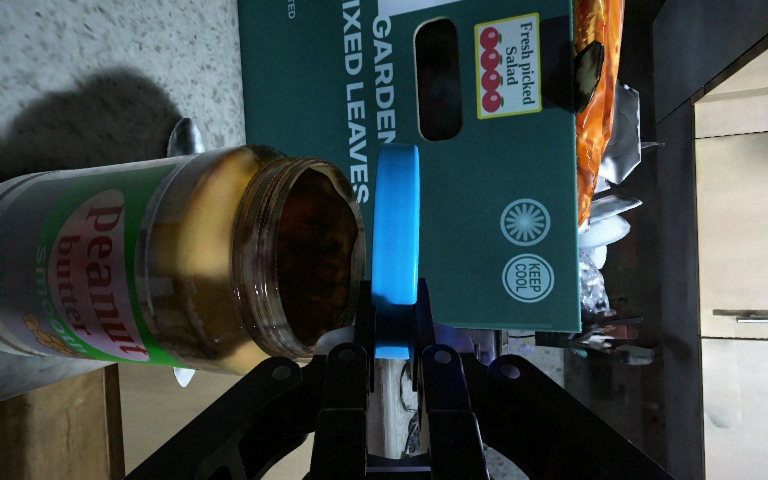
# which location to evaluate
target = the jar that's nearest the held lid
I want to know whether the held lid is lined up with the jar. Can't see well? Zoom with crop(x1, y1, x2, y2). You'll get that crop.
crop(170, 60, 520, 410)
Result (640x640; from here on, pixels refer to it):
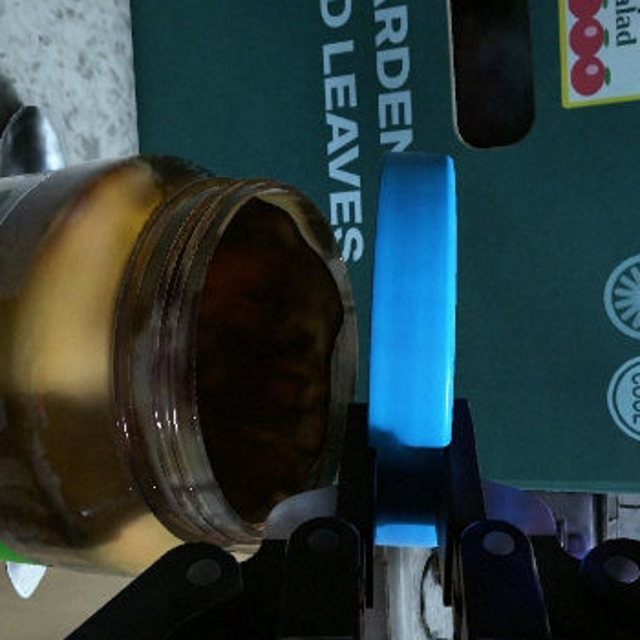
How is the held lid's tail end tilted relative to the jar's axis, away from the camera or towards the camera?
away
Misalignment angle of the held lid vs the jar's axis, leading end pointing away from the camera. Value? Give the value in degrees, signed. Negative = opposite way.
-18.1
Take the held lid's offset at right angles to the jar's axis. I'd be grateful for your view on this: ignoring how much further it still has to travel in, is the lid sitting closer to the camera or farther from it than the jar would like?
farther
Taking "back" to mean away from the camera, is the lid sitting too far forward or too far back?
too far back
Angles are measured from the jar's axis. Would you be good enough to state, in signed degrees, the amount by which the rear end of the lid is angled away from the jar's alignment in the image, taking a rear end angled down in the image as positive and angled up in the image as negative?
+3.2°
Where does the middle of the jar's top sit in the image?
x=292, y=357
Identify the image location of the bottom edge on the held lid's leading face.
x=373, y=539
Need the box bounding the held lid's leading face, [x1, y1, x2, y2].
[366, 150, 388, 544]
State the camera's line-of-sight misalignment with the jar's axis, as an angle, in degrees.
62.9
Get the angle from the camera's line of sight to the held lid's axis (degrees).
87.5
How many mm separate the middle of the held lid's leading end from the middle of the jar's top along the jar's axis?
18.9 mm
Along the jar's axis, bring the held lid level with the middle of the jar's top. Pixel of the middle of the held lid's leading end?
x=310, y=347
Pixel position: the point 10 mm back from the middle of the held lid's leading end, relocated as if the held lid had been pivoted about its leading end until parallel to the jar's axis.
x=418, y=345
